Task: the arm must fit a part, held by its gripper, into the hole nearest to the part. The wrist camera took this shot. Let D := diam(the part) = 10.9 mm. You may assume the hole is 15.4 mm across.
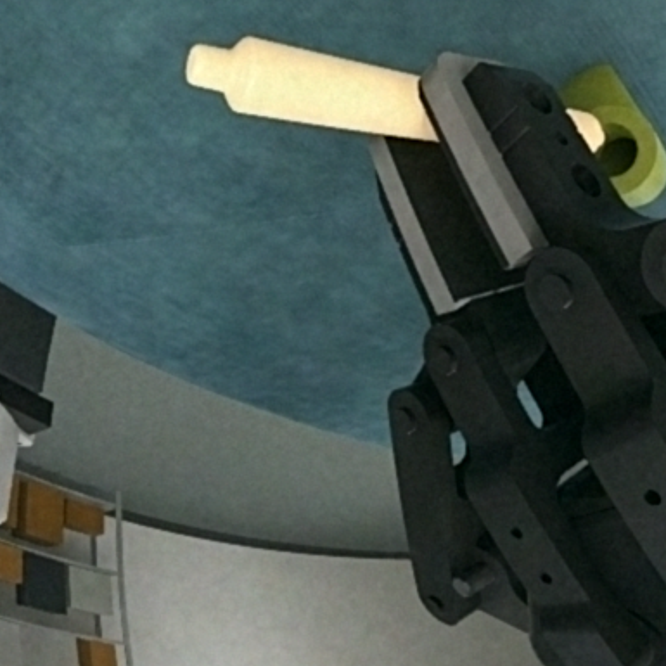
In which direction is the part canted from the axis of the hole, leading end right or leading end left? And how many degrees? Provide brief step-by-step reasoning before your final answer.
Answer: Leading end at (598, 137)
50 mm back along its center line: (447, 112)
If it were straight, that would be at (539, 82)
The difference has a component of 99.3 px left
At about 5.17 px/mm, that's 99.3 / 5.17 = 19.2 mm
Its tail end leans asin(19.2 / 50) = 23° that way, so its leading end points right
Final answer: Right, 23 degrees

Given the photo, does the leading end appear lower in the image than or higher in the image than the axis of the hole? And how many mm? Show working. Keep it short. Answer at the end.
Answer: Leading end at (598, 137), hole at (610, 150)
Gap along the axis ≈ 17.0 mm
Pushed straight in, it lands at (610, 149)
Its miss has a component of 1.0 px up in the image
Scale that way ≈ 3.5 px/mm
Offset = 1.0 / 3.5 = 0.3 mm
Final answer: Higher, 0.3 mm

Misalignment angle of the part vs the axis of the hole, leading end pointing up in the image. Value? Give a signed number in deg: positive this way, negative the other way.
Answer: +4
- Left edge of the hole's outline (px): (583, 151)
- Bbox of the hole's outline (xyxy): [583, 123, 638, 177]
